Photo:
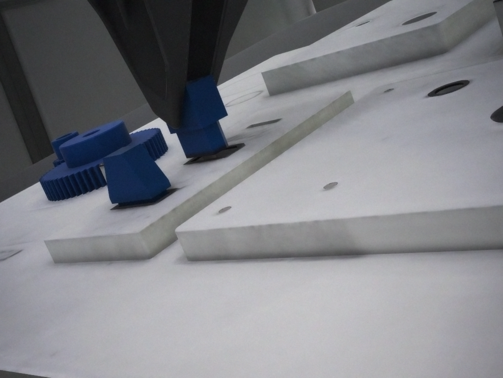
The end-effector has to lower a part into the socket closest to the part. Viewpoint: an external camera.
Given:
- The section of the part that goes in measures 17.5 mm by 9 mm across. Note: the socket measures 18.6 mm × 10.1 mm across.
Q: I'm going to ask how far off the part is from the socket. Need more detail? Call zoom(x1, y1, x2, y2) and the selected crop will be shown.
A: zoom(160, 70, 290, 200)
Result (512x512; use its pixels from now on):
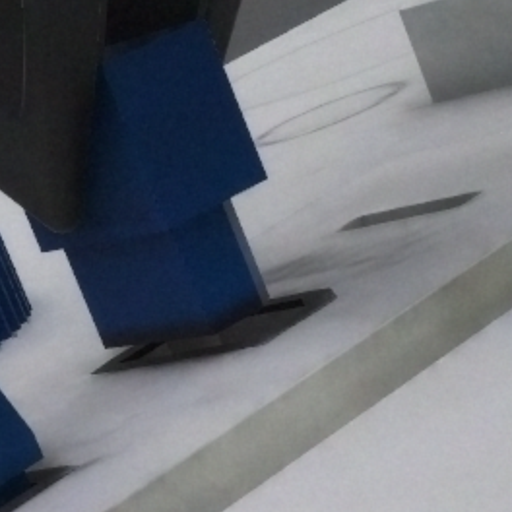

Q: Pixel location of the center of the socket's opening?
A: (221,329)

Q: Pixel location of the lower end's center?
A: (195,321)

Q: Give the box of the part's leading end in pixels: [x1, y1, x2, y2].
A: [105, 297, 268, 348]

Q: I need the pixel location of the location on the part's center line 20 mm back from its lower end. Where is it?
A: (109,111)

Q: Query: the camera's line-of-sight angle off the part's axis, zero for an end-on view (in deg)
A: 80.4°

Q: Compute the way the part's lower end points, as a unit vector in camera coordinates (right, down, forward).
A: [0.36, 0.90, 0.23]

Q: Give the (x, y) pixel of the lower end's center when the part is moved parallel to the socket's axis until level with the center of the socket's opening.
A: (203,340)

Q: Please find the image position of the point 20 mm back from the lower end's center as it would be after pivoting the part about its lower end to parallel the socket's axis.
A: (109,111)

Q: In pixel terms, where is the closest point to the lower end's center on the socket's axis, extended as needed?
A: (213,310)

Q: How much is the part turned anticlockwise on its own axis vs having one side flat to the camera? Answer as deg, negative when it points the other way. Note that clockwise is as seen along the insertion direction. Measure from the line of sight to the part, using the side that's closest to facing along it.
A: 33.1

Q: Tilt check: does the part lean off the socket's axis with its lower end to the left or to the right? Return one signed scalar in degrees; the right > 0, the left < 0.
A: 0.0

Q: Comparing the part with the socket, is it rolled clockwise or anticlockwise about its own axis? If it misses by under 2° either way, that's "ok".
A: clockwise

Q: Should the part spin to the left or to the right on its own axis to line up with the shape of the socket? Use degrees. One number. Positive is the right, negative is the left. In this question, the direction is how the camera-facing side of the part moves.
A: 9.8

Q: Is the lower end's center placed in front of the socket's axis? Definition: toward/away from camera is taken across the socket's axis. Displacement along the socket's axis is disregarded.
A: yes

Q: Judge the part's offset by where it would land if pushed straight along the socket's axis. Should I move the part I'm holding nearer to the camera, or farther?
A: I should move it farther.

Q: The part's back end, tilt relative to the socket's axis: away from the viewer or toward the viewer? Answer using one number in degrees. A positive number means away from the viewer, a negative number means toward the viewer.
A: 1.2

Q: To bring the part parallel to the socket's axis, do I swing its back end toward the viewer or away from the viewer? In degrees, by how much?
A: toward, 1.2°

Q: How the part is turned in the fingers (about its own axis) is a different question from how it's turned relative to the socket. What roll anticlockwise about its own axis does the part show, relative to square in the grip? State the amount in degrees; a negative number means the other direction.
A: -3.2

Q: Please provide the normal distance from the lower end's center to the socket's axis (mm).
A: 3 mm
